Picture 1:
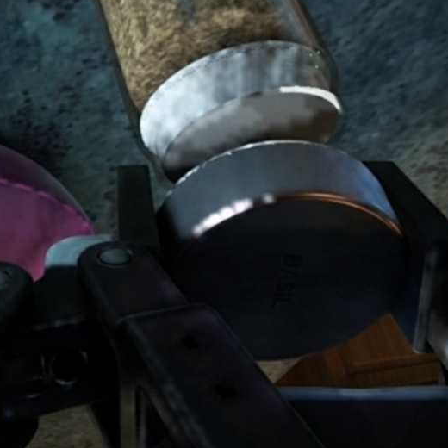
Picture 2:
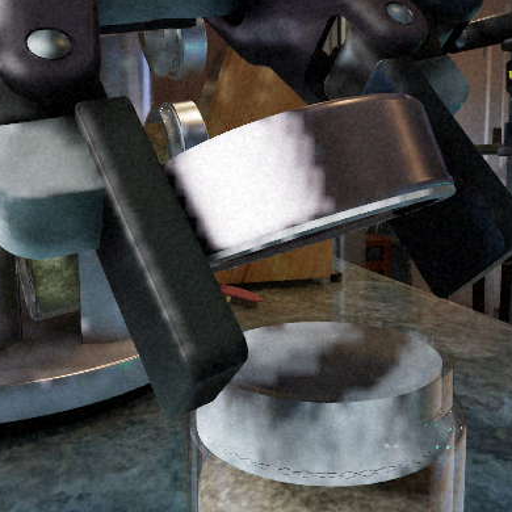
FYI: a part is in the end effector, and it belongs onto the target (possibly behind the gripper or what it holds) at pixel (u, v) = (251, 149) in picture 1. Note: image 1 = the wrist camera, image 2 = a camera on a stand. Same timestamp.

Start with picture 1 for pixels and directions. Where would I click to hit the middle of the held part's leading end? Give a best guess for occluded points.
(266, 229)
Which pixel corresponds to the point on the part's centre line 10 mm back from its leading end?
(278, 270)
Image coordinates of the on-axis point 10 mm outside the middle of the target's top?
(267, 191)
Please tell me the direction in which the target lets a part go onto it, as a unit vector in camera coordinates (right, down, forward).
[-0.20, -0.79, 0.58]
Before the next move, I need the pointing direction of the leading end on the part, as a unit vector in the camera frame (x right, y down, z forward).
[-0.03, -0.60, 0.80]
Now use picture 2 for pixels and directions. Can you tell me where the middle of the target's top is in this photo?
(324, 347)
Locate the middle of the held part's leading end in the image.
(311, 240)
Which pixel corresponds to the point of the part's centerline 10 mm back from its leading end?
(292, 177)
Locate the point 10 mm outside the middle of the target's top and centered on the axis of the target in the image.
(324, 285)
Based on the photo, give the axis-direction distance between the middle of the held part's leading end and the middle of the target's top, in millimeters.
17.5 mm
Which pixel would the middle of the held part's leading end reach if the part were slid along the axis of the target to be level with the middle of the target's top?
(312, 351)
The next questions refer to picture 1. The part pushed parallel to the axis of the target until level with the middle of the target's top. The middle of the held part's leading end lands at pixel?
(237, 153)
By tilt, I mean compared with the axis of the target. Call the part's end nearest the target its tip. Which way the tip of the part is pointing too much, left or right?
It points too much to the right.
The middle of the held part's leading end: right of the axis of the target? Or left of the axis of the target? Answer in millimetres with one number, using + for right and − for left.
-2.9
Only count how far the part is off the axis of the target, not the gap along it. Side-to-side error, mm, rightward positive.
-2.9 mm
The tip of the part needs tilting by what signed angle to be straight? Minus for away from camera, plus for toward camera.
+19°
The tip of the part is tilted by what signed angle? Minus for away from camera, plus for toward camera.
-19°
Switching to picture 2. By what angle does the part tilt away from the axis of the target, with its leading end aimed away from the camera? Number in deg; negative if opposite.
-10
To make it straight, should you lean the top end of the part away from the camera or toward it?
toward
